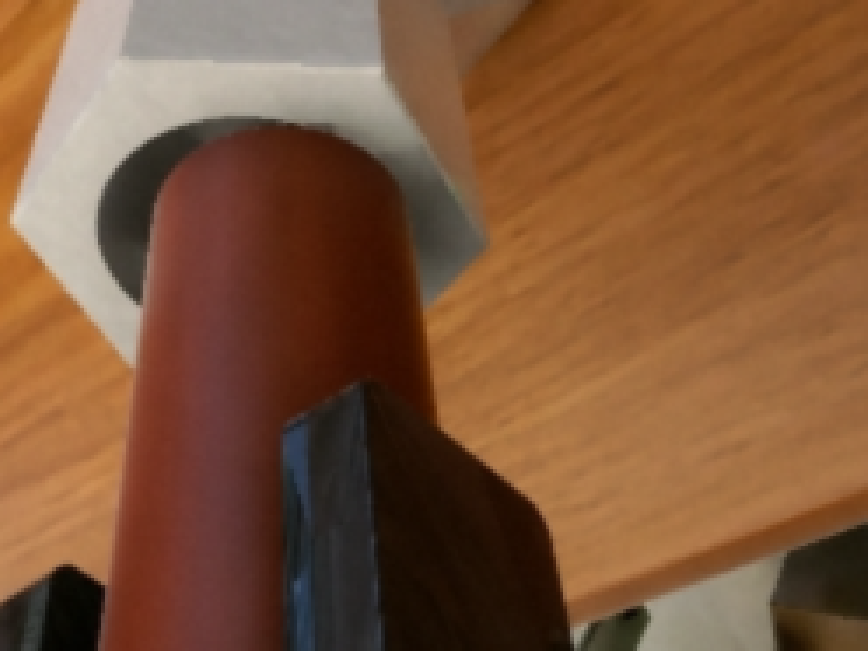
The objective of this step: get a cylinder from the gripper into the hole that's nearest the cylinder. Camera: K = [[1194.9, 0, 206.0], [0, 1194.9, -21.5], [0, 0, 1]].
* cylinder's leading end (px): (280, 224)
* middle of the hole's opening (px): (246, 237)
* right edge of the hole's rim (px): (399, 245)
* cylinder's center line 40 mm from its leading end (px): (283, 583)
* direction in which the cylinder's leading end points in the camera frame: [0.05, -0.51, 0.86]
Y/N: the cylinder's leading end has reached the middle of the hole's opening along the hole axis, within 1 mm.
yes
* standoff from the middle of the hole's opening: 0.8 mm
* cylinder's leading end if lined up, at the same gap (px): (246, 242)
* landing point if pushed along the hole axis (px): (281, 219)
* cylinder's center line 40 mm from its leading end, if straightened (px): (271, 583)
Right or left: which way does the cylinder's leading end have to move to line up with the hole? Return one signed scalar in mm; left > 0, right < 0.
3.6
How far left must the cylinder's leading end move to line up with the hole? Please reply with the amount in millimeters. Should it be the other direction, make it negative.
3.6
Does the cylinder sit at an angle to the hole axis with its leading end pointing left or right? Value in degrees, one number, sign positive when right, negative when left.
-1
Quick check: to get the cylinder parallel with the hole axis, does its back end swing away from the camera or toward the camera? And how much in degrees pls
0 degrees
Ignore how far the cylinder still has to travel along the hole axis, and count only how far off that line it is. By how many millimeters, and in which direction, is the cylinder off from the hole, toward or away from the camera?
2.8 mm toward the camera
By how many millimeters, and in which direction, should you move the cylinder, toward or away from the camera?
2.8 mm away from the camera
